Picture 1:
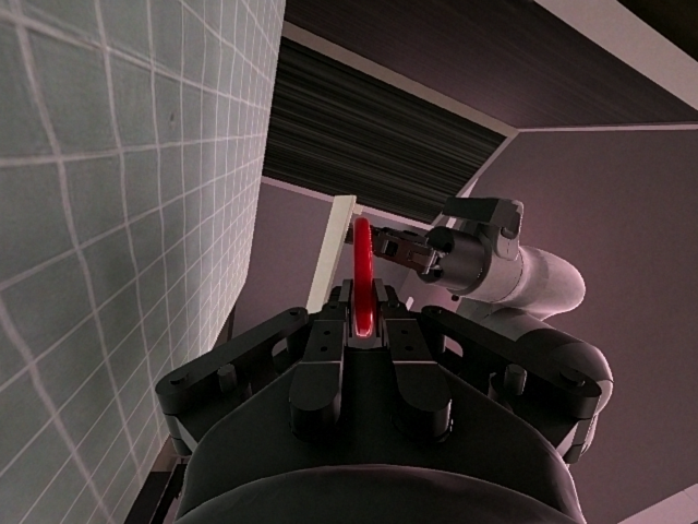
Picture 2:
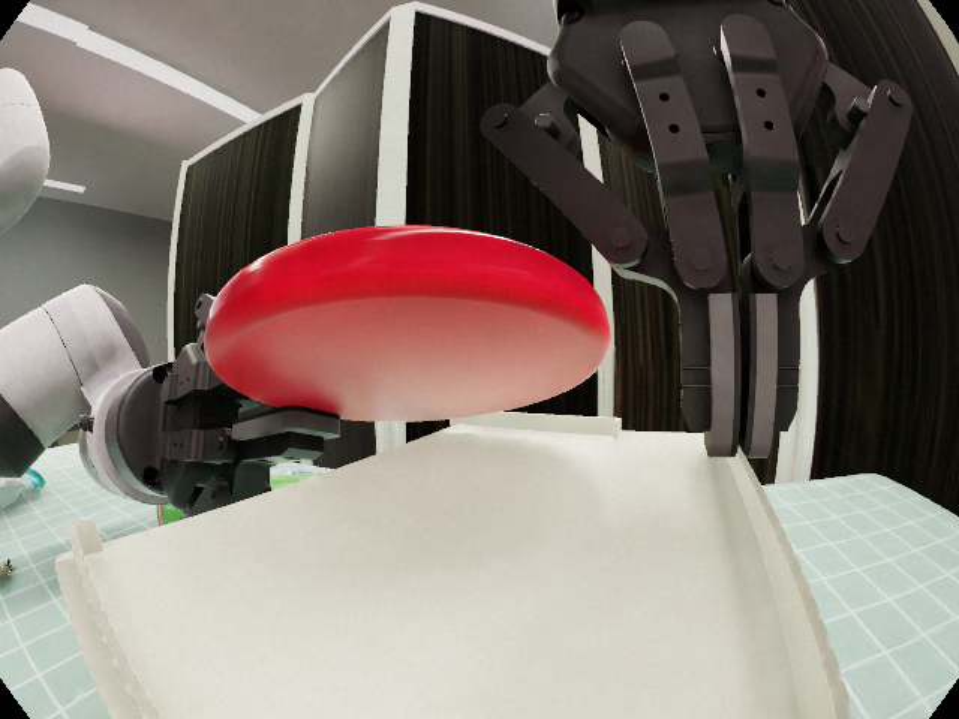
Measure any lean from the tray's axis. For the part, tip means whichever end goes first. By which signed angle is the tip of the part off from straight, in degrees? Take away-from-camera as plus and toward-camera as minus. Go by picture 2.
-22°
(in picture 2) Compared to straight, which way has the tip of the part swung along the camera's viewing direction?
Toward the camera
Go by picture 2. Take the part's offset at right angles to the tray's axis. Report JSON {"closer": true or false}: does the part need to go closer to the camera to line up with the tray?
{"closer": true}
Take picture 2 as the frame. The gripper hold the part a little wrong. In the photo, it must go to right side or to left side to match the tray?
Right side
